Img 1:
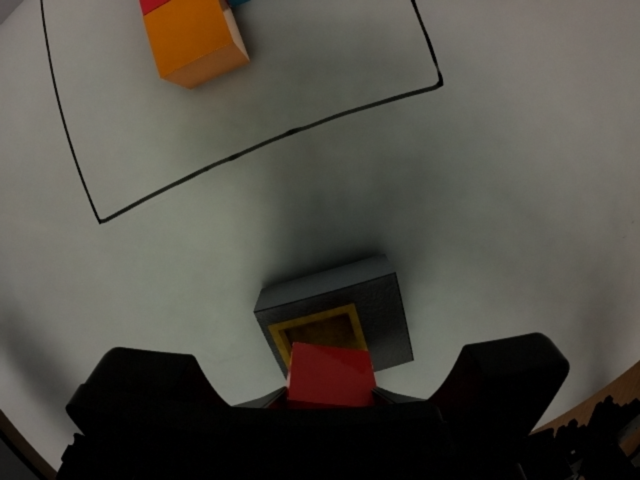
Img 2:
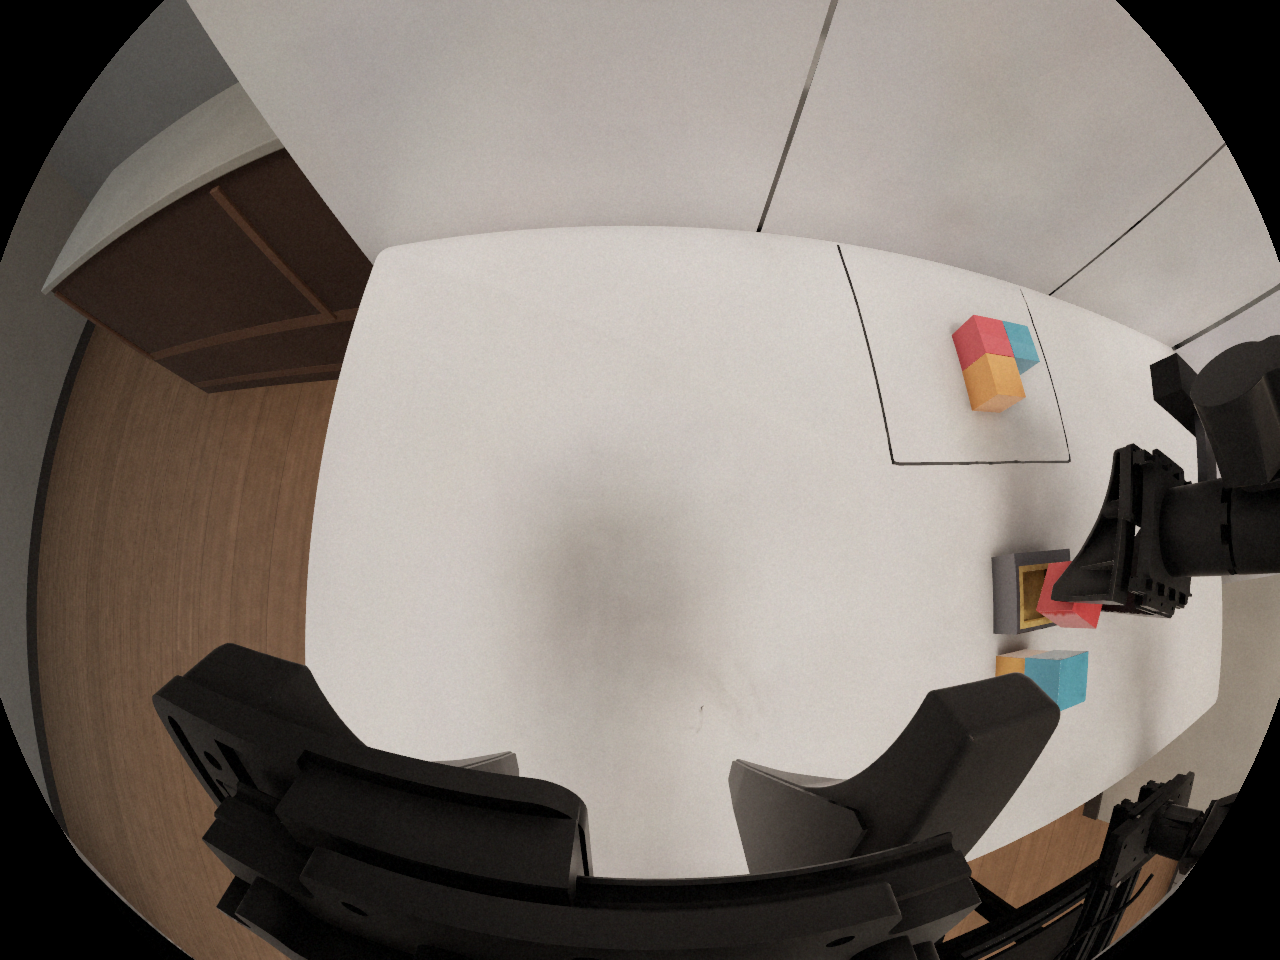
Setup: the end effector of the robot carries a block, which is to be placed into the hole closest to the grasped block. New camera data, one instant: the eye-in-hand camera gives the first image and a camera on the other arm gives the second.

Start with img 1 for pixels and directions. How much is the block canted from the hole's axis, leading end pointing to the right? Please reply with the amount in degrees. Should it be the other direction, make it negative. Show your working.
Leading end at [324, 373]
20 mm back along its center line: [325, 400]
If it were straight, that would be at [325, 399]
The difference has a component of 0.1 px to the right
At about 2.01 px/mm, that's 0.1 / 2.01 = 0.0 mm
Its tail end leans asin(0.0 / 20) = 0° that way
So: 0

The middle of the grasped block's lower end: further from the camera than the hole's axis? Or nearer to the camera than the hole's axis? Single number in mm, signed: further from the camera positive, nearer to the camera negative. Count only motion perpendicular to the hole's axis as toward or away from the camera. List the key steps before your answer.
Img 1: leading end at [324, 373], hole at [322, 349]
Img 2: leading end at [1055, 595], hole at [1038, 594]
Let g be the gap along the axis, d the offset away from img 1's camera, and s the offset to the right in img 1
s ≈ 0.4 mm
In img 1 it looks 13.6 mm out along the axis: 0.61 g + 0.79 d = 13.6
In img 2 it looks 15.0 mm out along the axis: 0.75 g - 0.14 d + 0.64 s = 15.0
Solving: g = 20.0 mm, d = 1.8 mm
So: 1.8

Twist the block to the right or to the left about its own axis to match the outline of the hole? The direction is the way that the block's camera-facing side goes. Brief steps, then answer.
Across its leading end, its midline runs from [288, 369] to [359, 377]
Matched to the hole, that would run from [290, 381] to [359, 365]
So it's rolled about 27° to the right
So: left

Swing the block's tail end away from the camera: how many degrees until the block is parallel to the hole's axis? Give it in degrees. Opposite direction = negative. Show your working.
Leading end at [324, 373]
20 mm back along its center line: [325, 400]
If it were straight, that would be at [325, 399]
The difference has a component of 1.0 px further from the camera
At about 1.32 px/mm, that's 1.0 / 1.32 = 0.8 mm
Its tail end leans asin(0.8 / 20) = 2° that way, so its leading end points nearer to the camera
So: -2
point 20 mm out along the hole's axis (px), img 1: [323, 371]
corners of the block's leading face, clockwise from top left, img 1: [293, 341], [368, 350], [351, 399], [284, 392]
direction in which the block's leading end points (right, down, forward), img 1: [-0.02, -0.33, 0.94]
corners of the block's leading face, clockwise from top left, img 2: [1048, 563], [1073, 582], [1060, 627], [1035, 610]
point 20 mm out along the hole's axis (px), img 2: [1055, 593]
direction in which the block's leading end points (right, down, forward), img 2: [0.00, 0.21, 0.98]
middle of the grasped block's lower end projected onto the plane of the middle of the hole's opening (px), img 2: [1038, 597]
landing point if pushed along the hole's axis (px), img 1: [323, 352]
